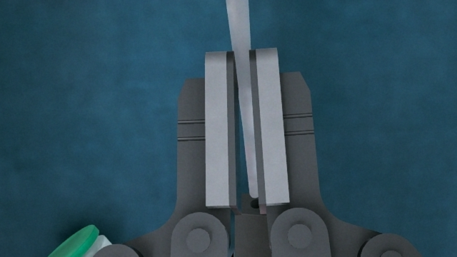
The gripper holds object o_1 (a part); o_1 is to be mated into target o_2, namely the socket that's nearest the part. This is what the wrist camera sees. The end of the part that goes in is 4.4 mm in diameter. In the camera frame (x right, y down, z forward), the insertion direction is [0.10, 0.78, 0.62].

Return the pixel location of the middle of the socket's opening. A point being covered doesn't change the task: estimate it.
(256, 203)
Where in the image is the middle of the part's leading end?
(254, 193)
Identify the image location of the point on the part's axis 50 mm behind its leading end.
(250, 141)
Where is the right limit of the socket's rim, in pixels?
(262, 203)
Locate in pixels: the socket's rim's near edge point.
(256, 208)
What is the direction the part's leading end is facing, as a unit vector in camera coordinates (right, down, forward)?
[0.08, 0.46, 0.88]
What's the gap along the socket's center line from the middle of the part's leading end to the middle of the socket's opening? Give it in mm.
6.7 mm
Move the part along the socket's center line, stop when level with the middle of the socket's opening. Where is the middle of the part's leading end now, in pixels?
(255, 204)
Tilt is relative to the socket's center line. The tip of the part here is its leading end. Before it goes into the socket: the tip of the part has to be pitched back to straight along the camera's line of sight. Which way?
Toward the lens
